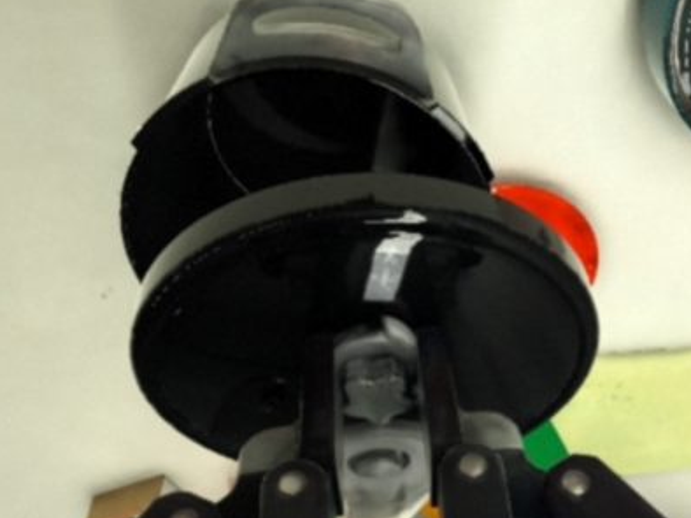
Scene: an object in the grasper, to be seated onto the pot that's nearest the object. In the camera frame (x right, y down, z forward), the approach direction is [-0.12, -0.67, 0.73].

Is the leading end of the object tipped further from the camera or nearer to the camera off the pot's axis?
nearer
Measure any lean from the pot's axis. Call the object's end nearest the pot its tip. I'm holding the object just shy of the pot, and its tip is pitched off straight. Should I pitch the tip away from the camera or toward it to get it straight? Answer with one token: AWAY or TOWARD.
AWAY
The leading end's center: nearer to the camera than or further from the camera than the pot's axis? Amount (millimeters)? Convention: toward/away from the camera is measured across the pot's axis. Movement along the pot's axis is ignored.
further, 5.7 mm
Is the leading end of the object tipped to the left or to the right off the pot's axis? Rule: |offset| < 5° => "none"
none
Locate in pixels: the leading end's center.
[374, 343]
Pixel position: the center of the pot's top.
[317, 248]
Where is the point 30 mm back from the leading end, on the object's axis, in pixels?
[378, 438]
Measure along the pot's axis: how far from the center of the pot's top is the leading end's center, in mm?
36.7 mm
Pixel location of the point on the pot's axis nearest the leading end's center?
[313, 329]
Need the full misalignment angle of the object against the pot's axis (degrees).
9°
